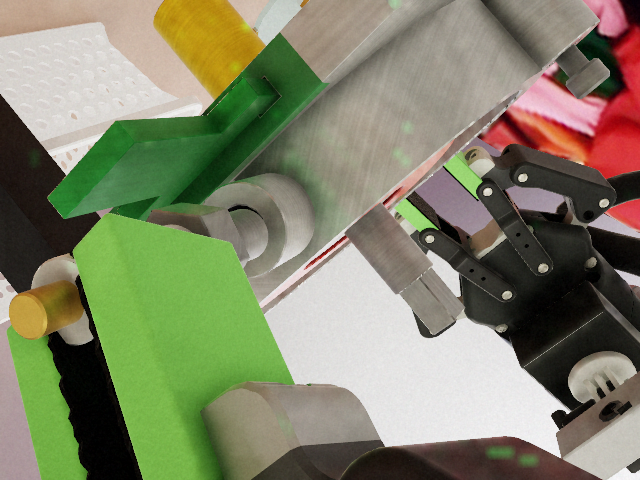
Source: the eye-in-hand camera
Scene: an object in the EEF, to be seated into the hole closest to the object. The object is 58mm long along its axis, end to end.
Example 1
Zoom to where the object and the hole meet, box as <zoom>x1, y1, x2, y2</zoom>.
<zoom>180, 150, 320, 290</zoom>
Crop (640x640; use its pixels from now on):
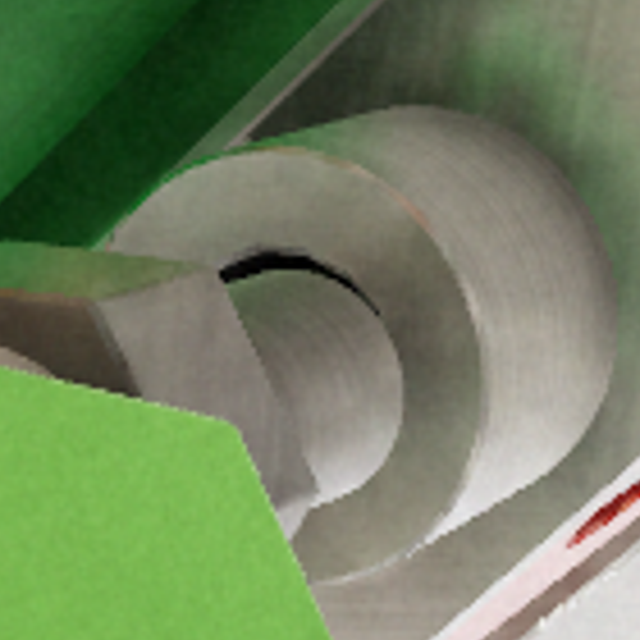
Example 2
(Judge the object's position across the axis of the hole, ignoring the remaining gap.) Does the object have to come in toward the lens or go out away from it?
out
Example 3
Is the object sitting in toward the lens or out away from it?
in
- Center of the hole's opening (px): [280, 369]
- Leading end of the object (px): [301, 383]
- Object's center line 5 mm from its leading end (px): [245, 405]
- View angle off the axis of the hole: 27°
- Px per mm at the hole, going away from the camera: 20.1
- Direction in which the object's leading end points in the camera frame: [0.37, -0.18, 0.91]
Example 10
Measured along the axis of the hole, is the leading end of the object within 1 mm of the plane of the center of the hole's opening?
No
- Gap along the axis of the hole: 5.4 mm
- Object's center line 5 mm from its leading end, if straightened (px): [250, 403]
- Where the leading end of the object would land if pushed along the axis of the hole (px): [354, 364]
